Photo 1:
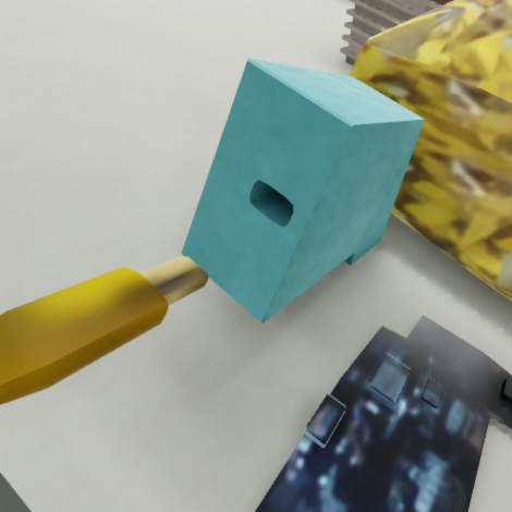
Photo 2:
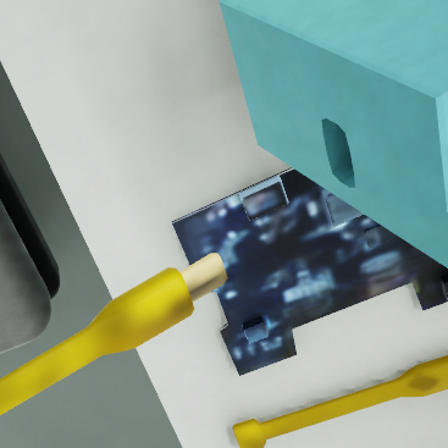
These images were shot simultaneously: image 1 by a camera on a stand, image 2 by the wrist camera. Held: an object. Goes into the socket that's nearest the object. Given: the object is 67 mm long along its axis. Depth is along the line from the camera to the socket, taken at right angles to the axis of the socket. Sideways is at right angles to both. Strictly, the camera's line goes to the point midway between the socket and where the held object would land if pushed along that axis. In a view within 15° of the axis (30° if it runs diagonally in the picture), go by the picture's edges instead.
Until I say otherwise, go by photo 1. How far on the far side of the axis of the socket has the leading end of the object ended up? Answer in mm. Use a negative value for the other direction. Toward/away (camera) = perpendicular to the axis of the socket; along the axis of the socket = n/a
-4.1
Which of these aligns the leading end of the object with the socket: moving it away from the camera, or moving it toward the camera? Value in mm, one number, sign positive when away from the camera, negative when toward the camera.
+4.1
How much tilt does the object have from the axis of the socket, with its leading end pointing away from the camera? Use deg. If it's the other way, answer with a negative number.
-1.4
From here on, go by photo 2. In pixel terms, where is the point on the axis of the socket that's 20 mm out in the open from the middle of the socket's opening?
(226,224)
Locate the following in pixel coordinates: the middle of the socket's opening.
(338,153)
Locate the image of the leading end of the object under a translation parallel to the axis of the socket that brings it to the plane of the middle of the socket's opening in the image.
(344,190)
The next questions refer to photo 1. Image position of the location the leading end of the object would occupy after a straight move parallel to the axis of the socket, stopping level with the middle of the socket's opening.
(295,223)
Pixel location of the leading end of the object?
(196,268)
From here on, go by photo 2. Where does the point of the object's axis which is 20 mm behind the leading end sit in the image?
(115,329)
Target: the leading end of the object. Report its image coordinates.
(222,266)
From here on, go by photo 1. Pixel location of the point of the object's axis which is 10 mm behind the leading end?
(121,304)
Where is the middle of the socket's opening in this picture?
(271,203)
